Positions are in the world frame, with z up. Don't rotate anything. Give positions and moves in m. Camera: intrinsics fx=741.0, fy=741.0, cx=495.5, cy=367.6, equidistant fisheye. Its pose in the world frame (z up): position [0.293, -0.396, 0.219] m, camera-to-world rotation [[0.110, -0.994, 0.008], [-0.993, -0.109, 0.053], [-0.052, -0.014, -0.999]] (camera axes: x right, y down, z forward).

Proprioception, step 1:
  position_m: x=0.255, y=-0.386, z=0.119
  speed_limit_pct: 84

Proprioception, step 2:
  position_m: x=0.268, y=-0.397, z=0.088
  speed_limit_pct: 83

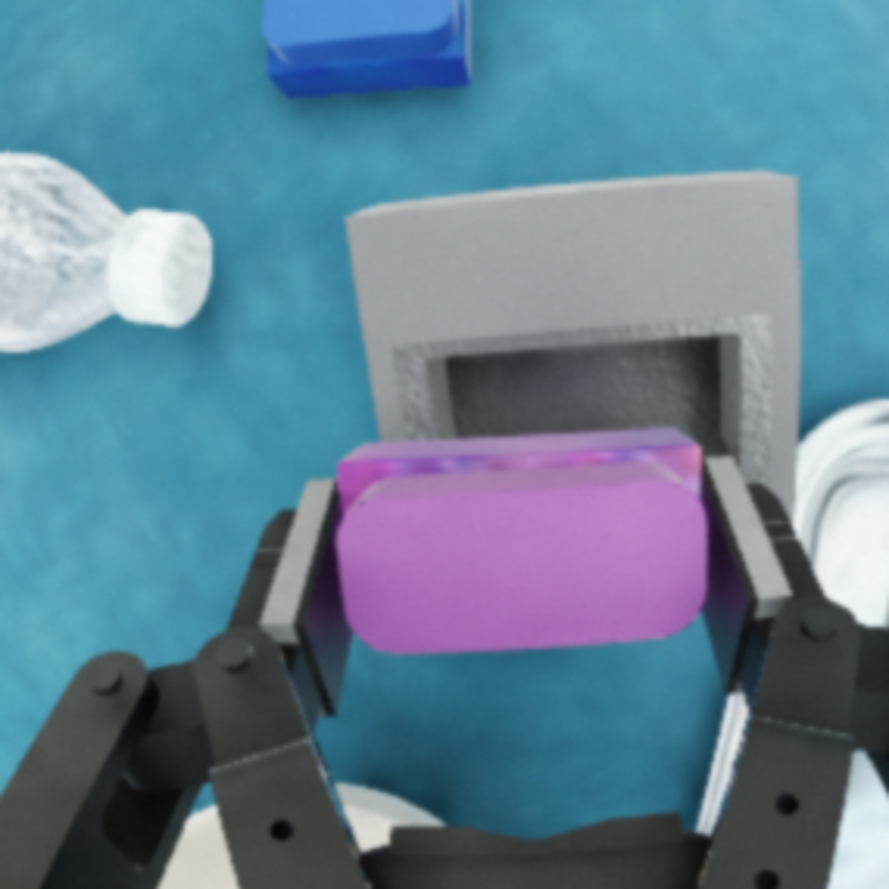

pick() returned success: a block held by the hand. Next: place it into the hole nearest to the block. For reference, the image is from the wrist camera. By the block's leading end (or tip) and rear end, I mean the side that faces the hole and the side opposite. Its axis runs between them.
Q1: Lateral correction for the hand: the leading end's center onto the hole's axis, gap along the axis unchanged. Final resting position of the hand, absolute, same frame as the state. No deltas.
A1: x=0.282, y=-0.408, z=0.093
